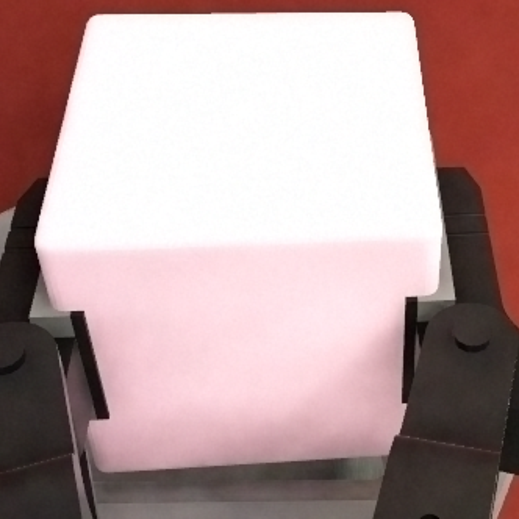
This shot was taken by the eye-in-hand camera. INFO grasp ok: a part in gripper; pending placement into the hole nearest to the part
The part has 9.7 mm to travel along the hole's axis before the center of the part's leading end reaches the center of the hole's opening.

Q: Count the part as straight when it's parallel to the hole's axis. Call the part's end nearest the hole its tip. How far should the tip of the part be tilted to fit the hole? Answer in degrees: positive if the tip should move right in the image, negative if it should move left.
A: -11°
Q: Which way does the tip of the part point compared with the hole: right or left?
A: Right
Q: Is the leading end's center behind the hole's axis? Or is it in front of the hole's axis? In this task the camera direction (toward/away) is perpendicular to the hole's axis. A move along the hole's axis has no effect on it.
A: in front
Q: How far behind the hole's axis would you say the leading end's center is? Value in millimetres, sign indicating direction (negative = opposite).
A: -3.3
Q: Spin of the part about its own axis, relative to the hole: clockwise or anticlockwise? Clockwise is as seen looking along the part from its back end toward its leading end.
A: clockwise
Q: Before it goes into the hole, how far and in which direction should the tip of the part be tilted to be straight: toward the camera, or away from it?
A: 6° toward the camera
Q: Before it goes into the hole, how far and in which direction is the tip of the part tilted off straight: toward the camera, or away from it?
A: 6° away from the camera
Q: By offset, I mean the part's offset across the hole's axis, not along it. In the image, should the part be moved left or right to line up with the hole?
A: Left
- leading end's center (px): (268, 341)
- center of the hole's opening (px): (222, 360)
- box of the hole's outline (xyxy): [54, 255, 385, 481]
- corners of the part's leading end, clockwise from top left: (131, 242), (405, 233), (428, 457), (95, 478)
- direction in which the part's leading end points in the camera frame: [-0.07, 0.75, 0.66]
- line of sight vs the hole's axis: 44 deg
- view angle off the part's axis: 40 deg
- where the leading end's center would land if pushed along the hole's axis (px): (259, 381)
